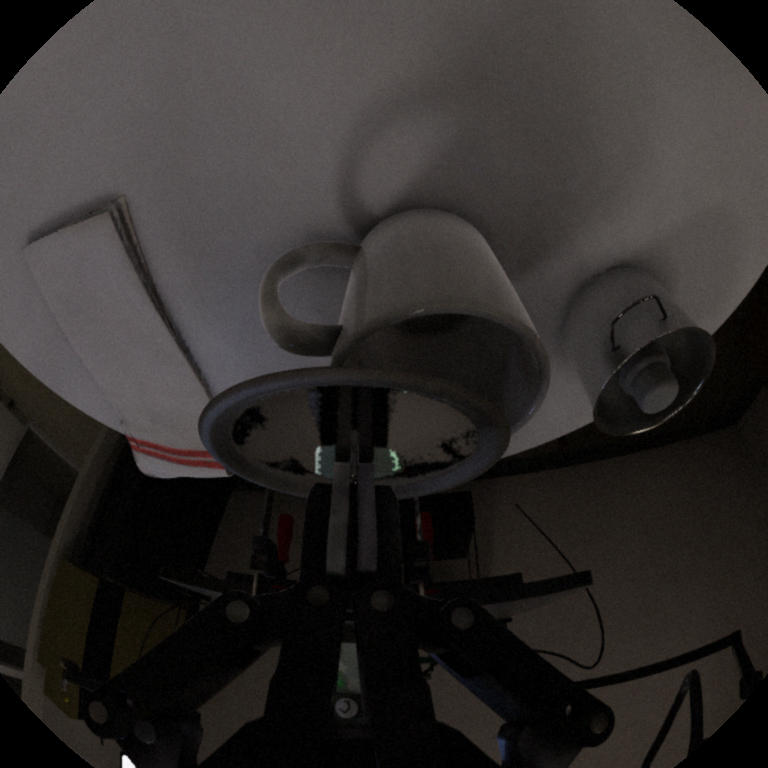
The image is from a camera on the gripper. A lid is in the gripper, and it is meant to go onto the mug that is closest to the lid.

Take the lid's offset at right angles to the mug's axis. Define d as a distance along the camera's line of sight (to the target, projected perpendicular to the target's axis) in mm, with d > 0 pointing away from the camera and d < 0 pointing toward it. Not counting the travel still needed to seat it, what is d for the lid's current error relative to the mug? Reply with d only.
2
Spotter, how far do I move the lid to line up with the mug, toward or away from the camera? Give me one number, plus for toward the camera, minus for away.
+2 mm
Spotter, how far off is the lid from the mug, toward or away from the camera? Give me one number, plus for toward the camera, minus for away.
-2 mm
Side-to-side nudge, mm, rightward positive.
30 mm
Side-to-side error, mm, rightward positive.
-30 mm
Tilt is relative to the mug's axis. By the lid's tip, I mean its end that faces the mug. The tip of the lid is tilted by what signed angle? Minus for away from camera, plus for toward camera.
+9.4°
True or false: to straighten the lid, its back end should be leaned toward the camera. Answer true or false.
true
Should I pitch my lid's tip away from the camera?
Yes.
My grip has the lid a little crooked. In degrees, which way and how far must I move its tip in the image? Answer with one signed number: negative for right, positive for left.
-2.5°
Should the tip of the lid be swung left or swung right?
It should be swung right.
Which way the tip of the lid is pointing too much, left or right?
It points too much to the left.
